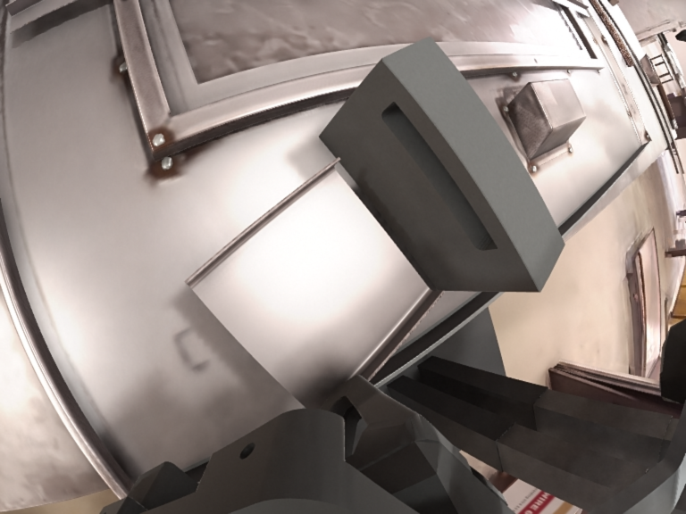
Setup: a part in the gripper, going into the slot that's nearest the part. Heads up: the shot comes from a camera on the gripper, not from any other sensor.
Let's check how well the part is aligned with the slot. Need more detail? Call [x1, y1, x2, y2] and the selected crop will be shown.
[190, 60, 550, 420]
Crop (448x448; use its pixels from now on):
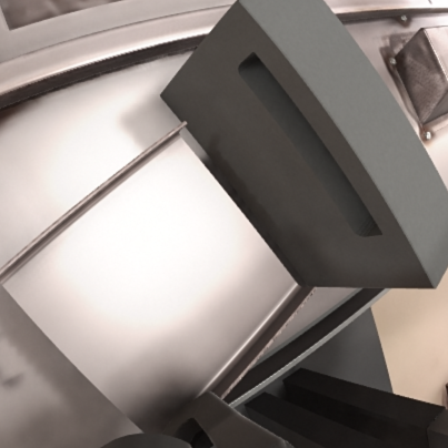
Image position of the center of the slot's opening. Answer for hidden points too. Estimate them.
(312,150)
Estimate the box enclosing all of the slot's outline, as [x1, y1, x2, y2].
[234, 51, 383, 237]
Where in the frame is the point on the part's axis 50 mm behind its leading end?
(149,305)
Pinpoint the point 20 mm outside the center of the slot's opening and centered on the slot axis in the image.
(281,182)
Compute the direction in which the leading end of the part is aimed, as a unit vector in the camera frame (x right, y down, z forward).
[0.68, -0.64, 0.36]
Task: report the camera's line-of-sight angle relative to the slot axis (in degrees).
50°
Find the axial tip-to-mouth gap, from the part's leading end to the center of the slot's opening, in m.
0.028 m
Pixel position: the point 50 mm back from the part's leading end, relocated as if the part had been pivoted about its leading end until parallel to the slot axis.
(148,306)
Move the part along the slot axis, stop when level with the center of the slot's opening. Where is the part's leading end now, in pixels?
(292,166)
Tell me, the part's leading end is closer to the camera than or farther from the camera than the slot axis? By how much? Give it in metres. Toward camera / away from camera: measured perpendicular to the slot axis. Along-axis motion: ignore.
farther, 0.016 m
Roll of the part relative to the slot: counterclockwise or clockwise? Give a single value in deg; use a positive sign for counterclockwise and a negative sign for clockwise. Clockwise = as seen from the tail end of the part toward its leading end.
2
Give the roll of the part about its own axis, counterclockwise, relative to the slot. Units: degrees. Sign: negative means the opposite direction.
2
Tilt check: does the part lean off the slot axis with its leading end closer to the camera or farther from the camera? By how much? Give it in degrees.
farther, 3°
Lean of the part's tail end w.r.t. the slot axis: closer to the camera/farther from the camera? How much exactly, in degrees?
closer, 3°
